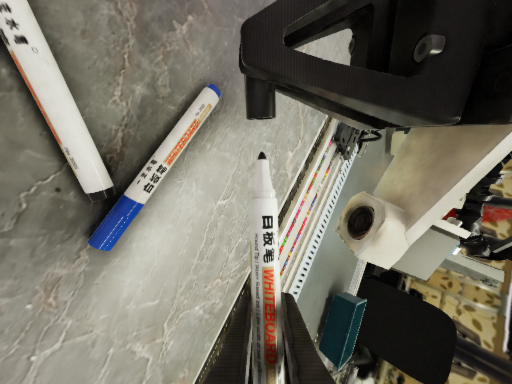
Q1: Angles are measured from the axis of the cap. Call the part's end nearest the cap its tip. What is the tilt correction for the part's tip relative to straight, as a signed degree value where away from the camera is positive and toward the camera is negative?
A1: -23°
